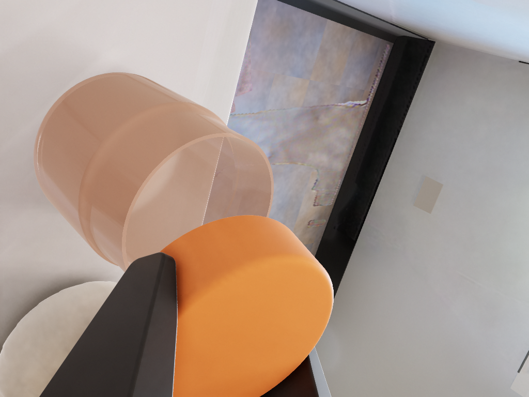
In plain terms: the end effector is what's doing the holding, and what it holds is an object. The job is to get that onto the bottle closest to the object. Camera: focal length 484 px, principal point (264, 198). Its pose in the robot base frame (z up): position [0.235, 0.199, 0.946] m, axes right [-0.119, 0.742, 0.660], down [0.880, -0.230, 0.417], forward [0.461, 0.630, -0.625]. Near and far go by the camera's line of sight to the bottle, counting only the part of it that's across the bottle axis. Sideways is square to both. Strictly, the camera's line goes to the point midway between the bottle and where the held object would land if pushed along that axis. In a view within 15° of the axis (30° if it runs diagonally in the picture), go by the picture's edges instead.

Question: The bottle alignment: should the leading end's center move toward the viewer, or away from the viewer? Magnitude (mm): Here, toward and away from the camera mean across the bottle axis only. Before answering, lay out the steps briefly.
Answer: Leading end at (217, 298), bottle at (206, 219)
Gap along the axis ≈ 6.7 mm
Pushed straight on, it lands at (203, 285)
Its miss has a component of 40.5 px away from the viewer
Scale that way ≈ 2.35 px/mm
Offset = 40.5 / 2.35 = 17.2 mm
Answer: Toward, 17.2 mm

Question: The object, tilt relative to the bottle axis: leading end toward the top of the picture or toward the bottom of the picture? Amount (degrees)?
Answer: Up, 11 degrees

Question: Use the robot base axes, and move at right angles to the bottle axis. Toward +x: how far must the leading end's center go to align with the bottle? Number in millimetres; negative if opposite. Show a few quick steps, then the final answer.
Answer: Move toward the bottom of the picture ≈ -14.3 mm, along [0.66, -0.75, 0.00]
Move away from the viewer ≈ -17.3 mm, along [0.75, 0.66, 0.00]
x: -14.3 × 0.66 + -17.3 × 0.75 = -22.4 mm
Answer: -22.4

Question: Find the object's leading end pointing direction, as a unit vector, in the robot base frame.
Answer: [-0.08, 0.19, -0.98]

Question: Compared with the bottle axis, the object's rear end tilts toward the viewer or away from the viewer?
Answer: Toward

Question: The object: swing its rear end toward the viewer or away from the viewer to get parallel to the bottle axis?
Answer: Away

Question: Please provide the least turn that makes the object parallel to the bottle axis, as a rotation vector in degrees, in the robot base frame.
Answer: [-11, -5, 0]
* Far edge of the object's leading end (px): (261, 333)
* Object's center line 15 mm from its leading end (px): (242, 337)
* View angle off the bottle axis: 47 degrees
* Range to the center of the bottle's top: 13.0 cm
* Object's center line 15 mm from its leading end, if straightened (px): (252, 330)
